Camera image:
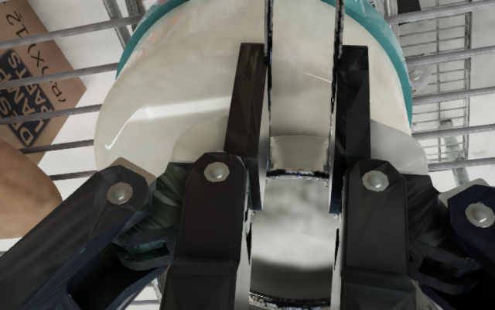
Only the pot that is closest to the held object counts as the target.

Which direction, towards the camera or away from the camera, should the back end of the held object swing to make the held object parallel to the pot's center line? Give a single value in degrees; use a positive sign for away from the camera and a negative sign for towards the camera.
4.0

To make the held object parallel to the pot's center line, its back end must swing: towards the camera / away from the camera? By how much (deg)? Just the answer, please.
Away, 4.0 degrees

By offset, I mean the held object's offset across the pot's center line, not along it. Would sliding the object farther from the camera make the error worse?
Yes

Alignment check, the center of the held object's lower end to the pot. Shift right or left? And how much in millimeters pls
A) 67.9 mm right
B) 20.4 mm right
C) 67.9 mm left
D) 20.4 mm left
D

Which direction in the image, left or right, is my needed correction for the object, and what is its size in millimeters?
Left, 20.4 mm

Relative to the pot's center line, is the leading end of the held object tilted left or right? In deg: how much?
Left, 0.6 degrees
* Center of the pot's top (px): [245, 191]
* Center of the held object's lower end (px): [296, 229]
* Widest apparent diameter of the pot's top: 303 px
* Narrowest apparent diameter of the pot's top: 218 px
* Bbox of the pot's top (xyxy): [99, 59, 400, 281]
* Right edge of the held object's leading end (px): [413, 243]
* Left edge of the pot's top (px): [100, 173]
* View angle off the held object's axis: 44.5 degrees
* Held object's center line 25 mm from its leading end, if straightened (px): [293, 285]
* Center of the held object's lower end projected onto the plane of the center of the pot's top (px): [297, 222]
